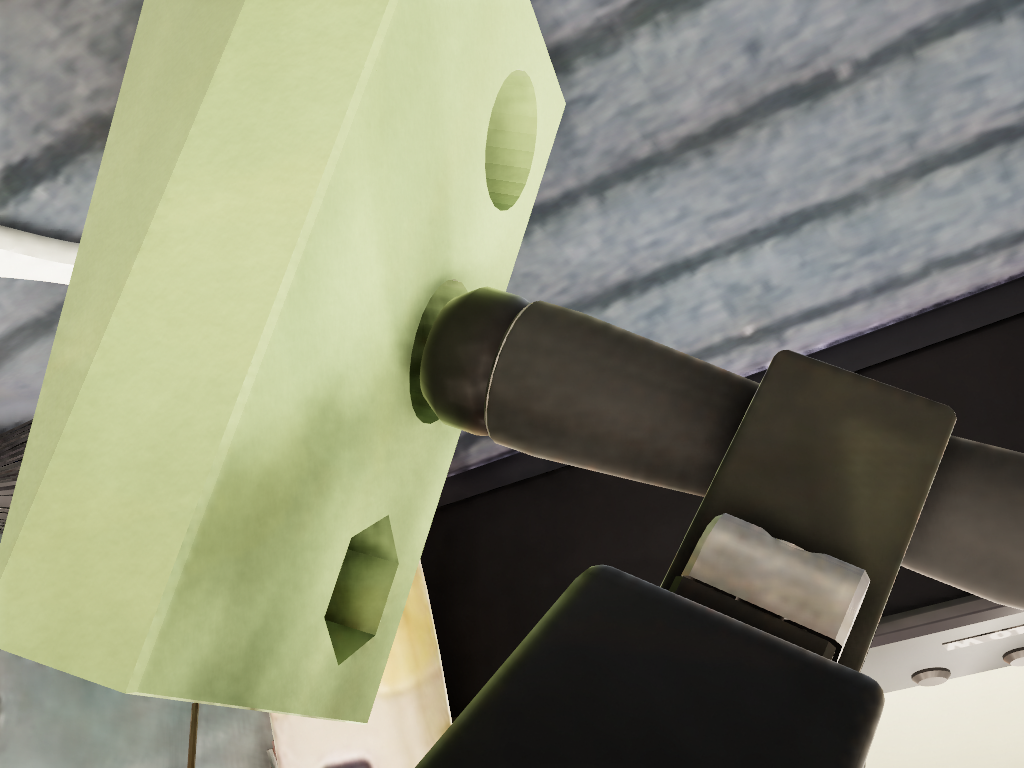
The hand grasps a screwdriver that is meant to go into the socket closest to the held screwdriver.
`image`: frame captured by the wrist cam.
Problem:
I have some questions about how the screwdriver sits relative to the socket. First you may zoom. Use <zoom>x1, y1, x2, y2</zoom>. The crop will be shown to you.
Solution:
<zoom>320, 60, 860, 600</zoom>
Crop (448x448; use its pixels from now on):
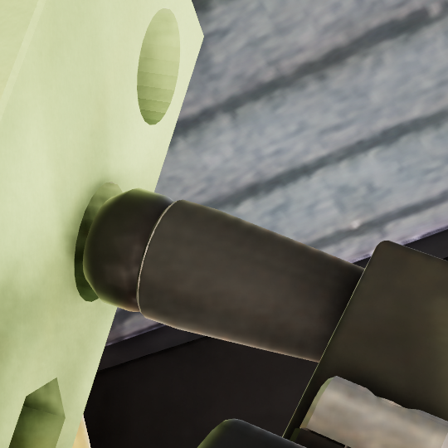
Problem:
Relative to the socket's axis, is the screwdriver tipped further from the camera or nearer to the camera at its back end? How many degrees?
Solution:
0°
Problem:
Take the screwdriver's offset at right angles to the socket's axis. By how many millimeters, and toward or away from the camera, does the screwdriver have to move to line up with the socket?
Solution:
6.4 mm away from the camera.
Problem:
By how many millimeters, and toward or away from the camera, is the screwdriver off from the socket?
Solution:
6.4 mm toward the camera.
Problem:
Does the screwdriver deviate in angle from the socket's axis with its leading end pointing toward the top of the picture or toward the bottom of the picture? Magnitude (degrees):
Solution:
5° up
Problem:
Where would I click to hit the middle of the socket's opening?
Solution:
[101, 242]
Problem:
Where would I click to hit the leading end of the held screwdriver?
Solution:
[97, 237]
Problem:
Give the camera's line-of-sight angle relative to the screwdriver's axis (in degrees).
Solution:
67
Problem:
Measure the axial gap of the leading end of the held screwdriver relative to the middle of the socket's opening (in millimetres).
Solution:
1.7
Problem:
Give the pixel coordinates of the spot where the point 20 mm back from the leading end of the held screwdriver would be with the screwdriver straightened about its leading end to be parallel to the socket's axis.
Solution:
[204, 259]
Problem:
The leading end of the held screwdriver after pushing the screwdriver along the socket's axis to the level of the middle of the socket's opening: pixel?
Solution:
[88, 235]
